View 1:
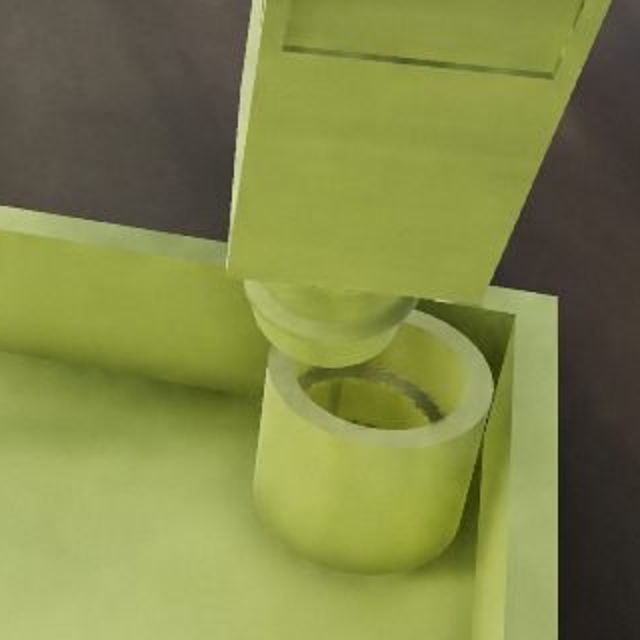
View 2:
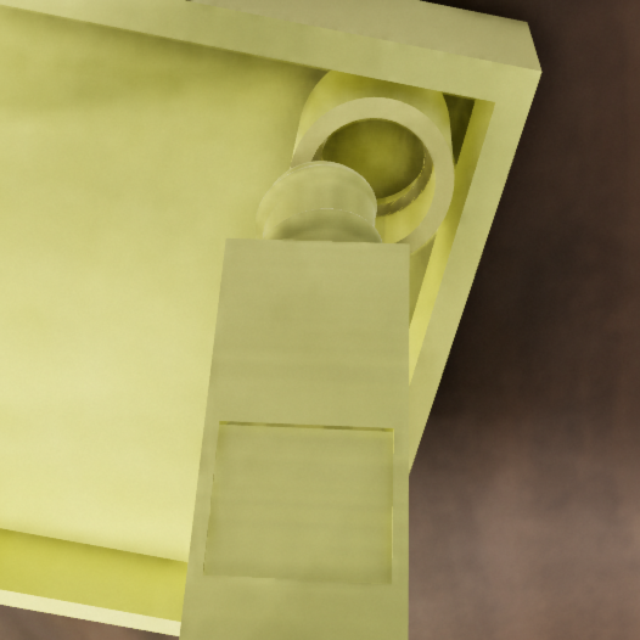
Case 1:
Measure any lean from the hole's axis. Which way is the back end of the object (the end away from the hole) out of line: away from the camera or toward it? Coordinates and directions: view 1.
Toward it
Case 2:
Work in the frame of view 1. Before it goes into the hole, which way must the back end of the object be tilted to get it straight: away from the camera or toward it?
The back end must be tilted 18° away from the camera.
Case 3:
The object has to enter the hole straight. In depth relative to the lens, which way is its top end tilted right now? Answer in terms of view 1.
Toward the lens
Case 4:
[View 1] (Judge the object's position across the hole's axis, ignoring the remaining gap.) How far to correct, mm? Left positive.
-8.8 mm
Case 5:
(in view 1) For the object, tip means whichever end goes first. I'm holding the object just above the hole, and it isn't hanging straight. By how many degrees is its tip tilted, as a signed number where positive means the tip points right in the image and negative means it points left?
-4°
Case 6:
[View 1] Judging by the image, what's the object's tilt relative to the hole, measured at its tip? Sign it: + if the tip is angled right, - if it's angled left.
-4°
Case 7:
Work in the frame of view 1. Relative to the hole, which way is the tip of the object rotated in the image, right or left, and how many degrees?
Left, 4 degrees
